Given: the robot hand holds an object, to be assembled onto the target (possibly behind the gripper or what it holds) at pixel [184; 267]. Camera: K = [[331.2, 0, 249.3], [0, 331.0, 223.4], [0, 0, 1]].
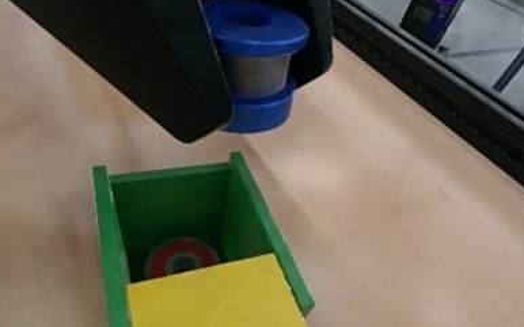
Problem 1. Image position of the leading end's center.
x=235, y=104
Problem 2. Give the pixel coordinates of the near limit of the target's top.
x=179, y=303
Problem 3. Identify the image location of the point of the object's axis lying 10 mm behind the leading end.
x=241, y=45
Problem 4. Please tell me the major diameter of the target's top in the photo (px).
79
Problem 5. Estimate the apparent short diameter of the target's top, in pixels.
66
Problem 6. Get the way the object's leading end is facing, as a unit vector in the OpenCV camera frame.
[-0.12, 0.68, 0.73]
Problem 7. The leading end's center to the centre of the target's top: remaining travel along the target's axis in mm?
39.1 mm
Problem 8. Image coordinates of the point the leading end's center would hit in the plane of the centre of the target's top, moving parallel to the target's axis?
x=216, y=232
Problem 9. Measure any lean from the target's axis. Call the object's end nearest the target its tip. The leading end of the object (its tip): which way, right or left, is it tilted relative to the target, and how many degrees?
Right, 2°
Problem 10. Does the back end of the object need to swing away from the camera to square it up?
No
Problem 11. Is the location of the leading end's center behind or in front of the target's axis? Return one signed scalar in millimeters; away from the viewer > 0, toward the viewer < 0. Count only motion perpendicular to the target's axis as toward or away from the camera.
11.7
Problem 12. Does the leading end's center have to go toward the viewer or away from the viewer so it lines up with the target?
toward
